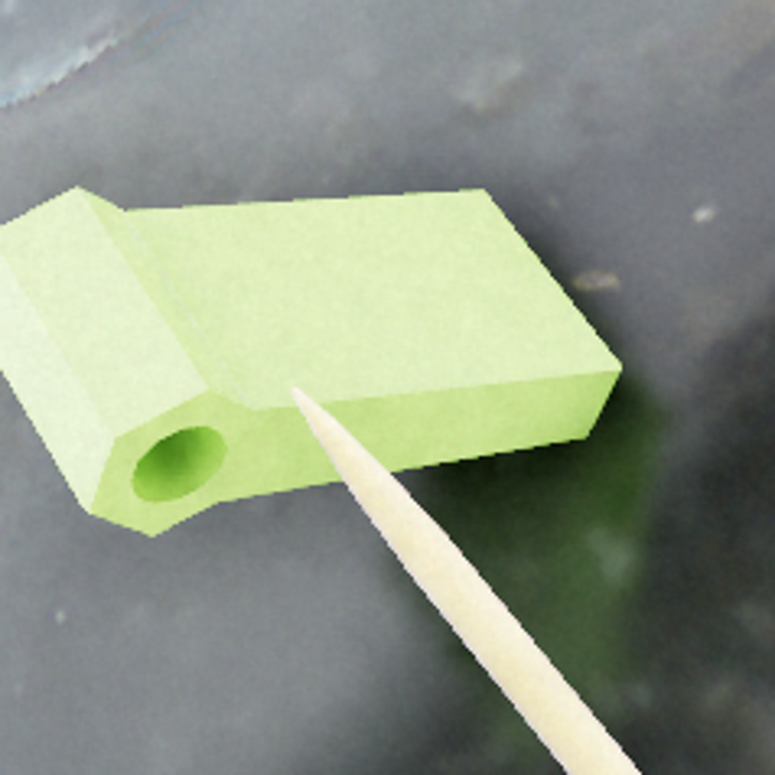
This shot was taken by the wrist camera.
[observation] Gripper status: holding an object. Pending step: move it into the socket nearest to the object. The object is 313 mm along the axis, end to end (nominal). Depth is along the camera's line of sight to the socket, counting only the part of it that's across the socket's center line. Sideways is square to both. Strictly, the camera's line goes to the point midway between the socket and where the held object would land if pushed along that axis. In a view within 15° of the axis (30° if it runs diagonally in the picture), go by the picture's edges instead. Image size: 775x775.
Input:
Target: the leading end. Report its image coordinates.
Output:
[294, 390]
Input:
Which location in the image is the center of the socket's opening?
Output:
[179, 464]
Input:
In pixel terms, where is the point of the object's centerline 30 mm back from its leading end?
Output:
[484, 617]
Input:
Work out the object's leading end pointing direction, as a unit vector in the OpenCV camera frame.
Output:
[-0.49, -0.64, 0.58]
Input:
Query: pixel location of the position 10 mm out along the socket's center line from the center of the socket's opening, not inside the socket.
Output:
[228, 543]
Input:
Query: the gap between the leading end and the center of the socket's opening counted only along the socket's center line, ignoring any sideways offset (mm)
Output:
6.5 mm
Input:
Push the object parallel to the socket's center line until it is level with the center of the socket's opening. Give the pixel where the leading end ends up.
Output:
[260, 340]
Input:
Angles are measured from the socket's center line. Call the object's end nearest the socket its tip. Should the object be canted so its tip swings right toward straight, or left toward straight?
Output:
Right
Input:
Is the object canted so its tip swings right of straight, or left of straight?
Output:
Left
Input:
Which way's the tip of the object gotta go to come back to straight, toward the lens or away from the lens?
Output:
Toward
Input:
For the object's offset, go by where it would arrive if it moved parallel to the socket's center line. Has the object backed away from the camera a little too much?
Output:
No
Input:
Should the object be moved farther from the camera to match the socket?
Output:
Yes
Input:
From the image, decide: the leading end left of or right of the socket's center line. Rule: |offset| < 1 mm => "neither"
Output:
right
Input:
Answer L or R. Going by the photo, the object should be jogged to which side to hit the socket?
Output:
L
